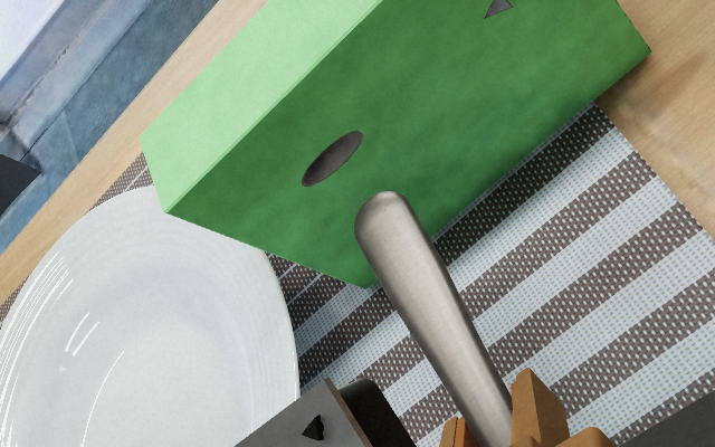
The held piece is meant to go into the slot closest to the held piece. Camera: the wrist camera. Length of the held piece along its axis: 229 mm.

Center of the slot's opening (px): (331, 159)
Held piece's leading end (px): (370, 199)
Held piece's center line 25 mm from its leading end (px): (408, 269)
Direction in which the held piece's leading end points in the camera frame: [-0.42, -0.79, 0.45]
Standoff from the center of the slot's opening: 16.8 mm
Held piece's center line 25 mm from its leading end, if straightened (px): (405, 264)
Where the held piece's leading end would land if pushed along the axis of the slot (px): (348, 159)
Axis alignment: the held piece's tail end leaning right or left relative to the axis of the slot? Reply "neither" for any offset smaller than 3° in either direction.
neither
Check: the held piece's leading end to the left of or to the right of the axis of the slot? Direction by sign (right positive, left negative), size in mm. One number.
4.5
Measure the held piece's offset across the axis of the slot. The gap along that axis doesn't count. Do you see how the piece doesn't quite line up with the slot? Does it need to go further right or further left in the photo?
It needs to go further left.
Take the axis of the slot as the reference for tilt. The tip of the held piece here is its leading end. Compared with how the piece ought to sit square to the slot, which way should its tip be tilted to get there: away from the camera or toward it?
Away from the camera
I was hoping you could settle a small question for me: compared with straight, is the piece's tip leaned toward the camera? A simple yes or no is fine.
Yes
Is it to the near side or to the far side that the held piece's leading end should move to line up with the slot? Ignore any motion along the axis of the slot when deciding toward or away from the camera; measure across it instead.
Near side
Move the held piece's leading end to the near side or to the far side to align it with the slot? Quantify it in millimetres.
3.8 mm to the near side
